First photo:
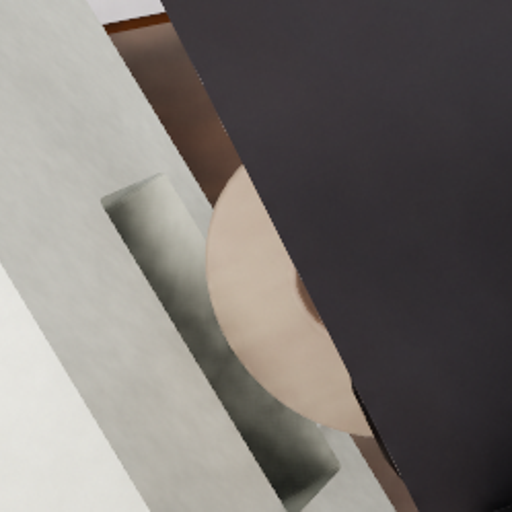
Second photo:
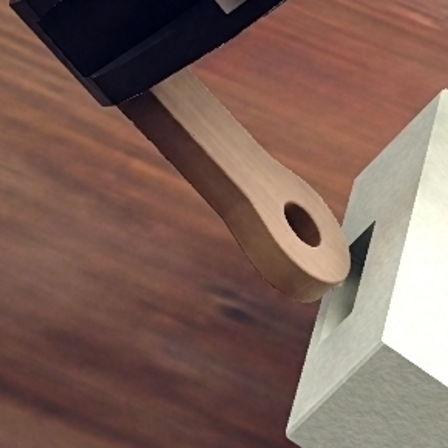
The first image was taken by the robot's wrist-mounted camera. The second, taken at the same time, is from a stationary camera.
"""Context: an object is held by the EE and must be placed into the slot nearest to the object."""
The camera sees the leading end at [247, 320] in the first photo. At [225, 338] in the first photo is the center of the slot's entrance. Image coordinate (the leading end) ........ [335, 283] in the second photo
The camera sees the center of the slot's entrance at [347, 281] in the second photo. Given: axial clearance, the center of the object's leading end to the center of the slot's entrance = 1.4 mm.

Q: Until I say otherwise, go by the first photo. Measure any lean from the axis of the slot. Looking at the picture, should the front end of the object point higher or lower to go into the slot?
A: lower

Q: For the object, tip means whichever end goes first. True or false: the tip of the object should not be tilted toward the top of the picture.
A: True

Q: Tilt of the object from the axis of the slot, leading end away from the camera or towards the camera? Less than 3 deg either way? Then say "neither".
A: Away

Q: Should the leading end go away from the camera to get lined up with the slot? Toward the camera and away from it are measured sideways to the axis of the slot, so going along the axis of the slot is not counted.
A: No

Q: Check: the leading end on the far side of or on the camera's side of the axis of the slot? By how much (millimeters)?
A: 1.7 mm to the far side

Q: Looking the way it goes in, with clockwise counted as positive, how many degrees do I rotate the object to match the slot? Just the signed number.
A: +5

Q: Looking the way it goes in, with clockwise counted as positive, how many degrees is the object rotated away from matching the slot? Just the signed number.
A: -5

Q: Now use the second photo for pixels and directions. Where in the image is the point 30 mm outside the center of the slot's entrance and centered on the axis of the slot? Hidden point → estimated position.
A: [212, 187]

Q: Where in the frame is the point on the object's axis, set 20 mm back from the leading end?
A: [261, 203]

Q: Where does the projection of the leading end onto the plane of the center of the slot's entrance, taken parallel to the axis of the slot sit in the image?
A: [341, 287]

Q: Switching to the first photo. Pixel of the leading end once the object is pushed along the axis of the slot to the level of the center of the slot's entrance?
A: [233, 329]
